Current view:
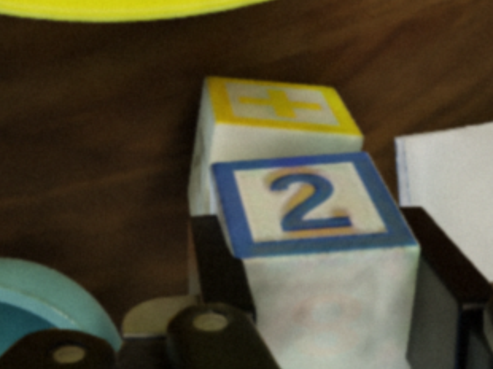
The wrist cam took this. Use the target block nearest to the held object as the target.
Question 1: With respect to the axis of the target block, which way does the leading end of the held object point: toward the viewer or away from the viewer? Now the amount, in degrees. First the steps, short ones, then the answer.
If it were straight, the held object would be seen about 30° from end-on
It's seen about 36° from end-on
Its tail end leans 36 - 30 = 6° away from the viewer, so its leading end points toward the viewer
=> 6° toward
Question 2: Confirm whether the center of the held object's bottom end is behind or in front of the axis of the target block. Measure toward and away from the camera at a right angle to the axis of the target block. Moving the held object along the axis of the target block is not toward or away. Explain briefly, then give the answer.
Leading end at (288, 222), target block at (277, 197)
Gap along the axis ≈ 6.3 mm
Pushed straight on, it lands at (283, 206)
Its miss has a component of 10.2 px away from the viewer
Scale that way ≈ 4.49 px/mm
Offset = 10.2 / 4.49 = 2.3 mm
=> Behind
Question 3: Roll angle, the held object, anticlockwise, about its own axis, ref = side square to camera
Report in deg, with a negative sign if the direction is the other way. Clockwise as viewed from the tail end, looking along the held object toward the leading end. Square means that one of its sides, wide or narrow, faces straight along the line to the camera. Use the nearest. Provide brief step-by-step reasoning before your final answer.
Across its leading end, its midline runs from (210, 228) to (365, 215)
Square to the camera, that would run from (214, 245) to (363, 198)
So it's rolled about 15° clockwise
=> -15
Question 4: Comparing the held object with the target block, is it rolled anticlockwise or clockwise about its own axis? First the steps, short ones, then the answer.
Across its leading end, its midline runs from (210, 228) to (365, 215)
Matched to the target block, that would run from (211, 217) to (363, 226)
So it's rolled about 10° anticlockwise
=> Anticlockwise
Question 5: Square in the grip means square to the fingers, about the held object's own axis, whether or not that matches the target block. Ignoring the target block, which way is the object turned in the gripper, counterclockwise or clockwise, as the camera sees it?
It's turned counterclockwise in the gripper.
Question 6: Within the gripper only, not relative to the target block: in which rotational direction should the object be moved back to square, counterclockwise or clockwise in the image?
Clockwise
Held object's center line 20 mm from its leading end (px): (310, 287)
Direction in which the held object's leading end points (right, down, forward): [-0.05, -0.44, 0.90]
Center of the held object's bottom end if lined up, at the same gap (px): (282, 212)
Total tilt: 6°
